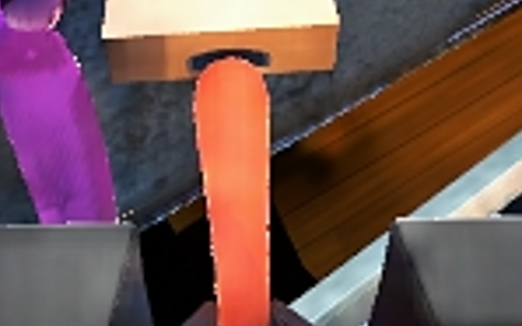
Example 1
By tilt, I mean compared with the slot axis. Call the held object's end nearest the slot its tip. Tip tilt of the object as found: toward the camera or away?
As found, the tip is tilted 8° toward the camera.
